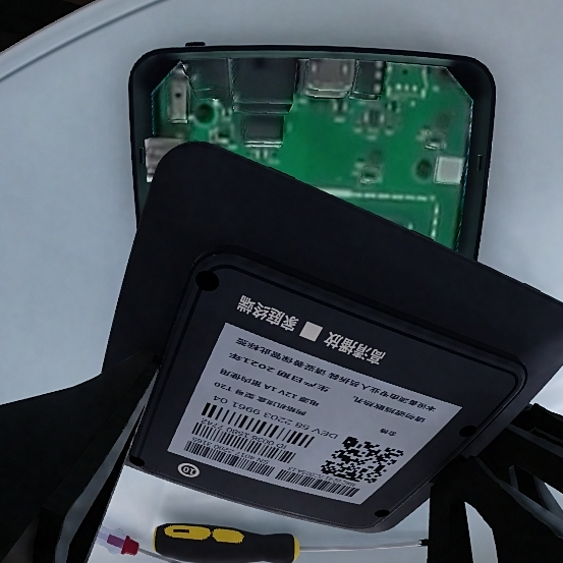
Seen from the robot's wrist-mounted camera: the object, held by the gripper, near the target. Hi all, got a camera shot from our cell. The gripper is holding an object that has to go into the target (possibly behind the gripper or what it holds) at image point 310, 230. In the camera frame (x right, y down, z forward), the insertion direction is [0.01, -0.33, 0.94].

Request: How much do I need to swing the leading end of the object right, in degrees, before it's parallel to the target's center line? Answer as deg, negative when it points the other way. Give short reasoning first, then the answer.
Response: Leading end at (312, 400)
10 mm back along its center line: (311, 429)
If it were straight, that would be at (312, 425)
The difference has a component of 1.3 px left
At about 4.13 px/mm, that's 1.3 / 4.13 = 0.3 mm
Its rear end leans asin(0.3 / 10) = 2° that way, so its leading end points right
Final answer: -2
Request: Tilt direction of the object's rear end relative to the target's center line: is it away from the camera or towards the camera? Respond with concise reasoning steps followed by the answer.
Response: If it were straight, the object would be seen about 39° from end-on
It's seen about 46° from end-on
Its rear end leans 46 - 39 = 7° away from the camera, so its leading end points towards the camera
Final answer: away
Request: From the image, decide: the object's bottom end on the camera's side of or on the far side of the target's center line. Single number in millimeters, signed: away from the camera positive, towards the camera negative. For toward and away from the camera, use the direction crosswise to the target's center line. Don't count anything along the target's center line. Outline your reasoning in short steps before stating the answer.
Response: Leading end at (312, 400), target at (310, 230)
Gap along the axis ≈ 39.2 mm
Pushed straight in, it lands at (310, 325)
Its miss has a component of 94.9 px away from the camera
Scale that way ≈ 2.86 px/mm
Offset = 94.9 / 2.86 = 33.2 mm
Final answer: +33.2
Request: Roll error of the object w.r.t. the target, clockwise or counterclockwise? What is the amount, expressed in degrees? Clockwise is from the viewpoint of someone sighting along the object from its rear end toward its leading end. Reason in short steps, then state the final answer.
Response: Across its leading end, its midline runs from (115, 325) to (472, 445)
Matched to the target, that would run from (118, 385) to (505, 396)
So it's rolled about 23° clockwise
Final answer: 23 deg clockwise
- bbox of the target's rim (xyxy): [130, 55, 494, 373]
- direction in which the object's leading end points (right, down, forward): [0.04, -0.45, 0.89]
